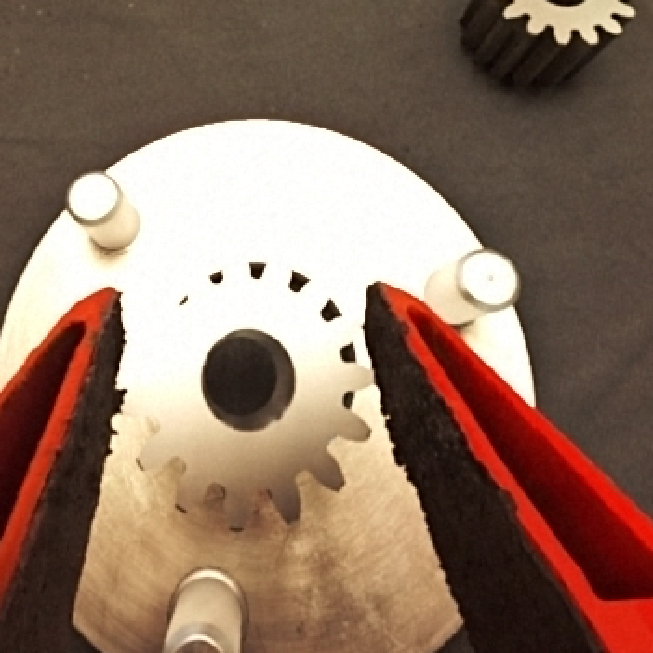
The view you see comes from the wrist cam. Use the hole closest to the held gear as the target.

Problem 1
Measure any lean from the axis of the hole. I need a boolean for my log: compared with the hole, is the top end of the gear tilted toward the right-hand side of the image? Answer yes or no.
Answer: yes
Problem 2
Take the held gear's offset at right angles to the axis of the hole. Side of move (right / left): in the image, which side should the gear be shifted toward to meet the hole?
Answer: Right
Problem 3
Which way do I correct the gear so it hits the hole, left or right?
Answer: right
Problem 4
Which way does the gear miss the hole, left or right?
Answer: left
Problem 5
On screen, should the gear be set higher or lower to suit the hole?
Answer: higher
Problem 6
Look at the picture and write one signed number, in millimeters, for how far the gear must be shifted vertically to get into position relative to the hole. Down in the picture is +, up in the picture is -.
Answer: -3.9 mm
